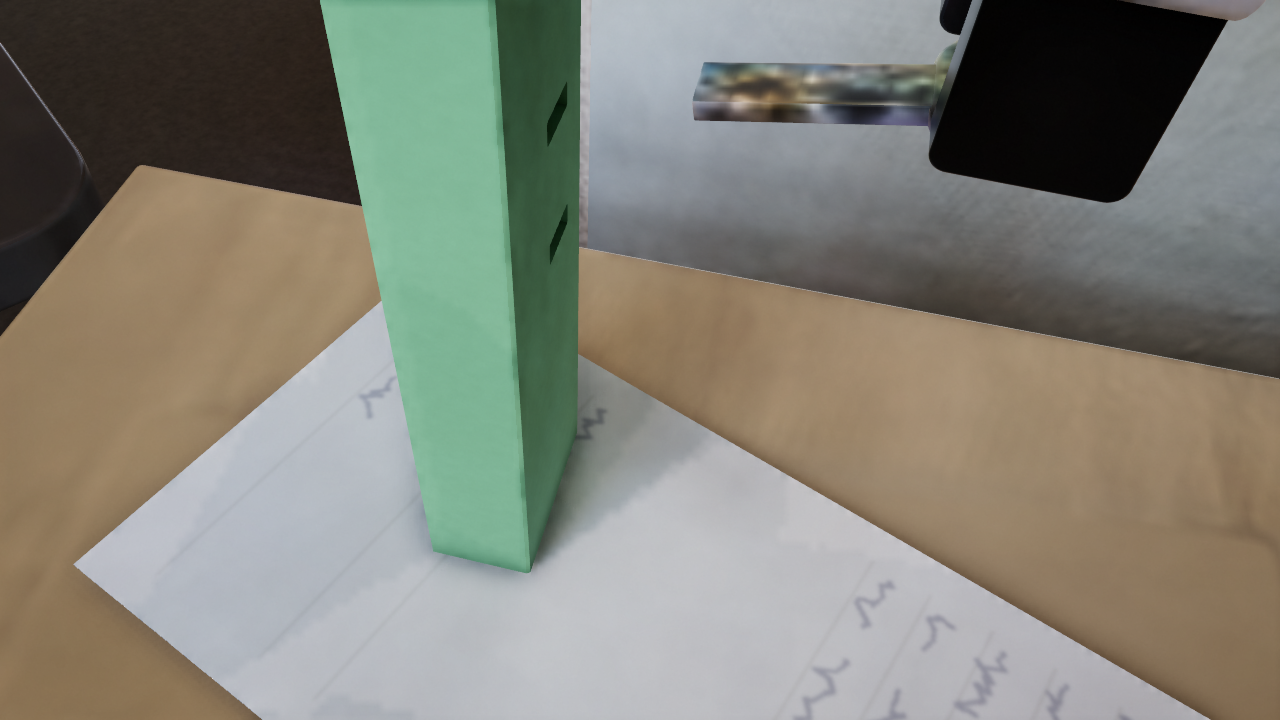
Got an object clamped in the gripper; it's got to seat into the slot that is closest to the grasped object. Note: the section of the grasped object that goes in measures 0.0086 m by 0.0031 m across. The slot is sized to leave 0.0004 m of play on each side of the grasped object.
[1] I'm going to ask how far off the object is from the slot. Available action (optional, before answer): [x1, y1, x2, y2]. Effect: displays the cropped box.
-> [460, 0, 1020, 560]
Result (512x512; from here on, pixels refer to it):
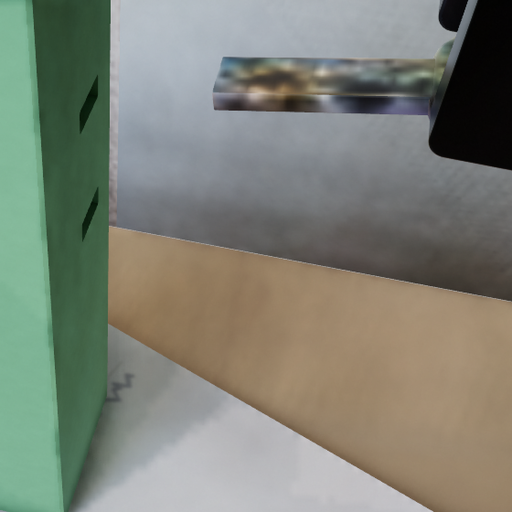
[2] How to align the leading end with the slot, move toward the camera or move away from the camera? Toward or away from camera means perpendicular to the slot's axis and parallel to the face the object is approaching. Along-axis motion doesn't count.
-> Toward
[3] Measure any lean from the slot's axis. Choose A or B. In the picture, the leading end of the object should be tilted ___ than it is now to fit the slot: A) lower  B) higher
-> B
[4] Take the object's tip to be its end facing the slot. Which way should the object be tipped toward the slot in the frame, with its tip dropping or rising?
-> rising
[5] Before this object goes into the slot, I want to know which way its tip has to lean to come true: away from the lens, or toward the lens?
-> Toward the lens
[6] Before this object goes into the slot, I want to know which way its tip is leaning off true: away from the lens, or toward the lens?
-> Away from the lens
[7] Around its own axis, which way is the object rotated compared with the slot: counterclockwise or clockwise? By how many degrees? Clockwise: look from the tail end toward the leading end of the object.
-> Counterclockwise, 2°
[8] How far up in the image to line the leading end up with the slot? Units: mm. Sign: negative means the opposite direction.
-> -6.0
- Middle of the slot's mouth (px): [89, 104]
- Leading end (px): [218, 83]
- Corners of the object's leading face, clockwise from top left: [222, 55], [224, 74], [213, 111], [211, 92]
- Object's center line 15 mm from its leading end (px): [326, 85]
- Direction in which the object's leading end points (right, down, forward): [-0.97, -0.08, 0.25]
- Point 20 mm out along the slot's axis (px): [228, 130]
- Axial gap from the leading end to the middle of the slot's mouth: 17.3 mm
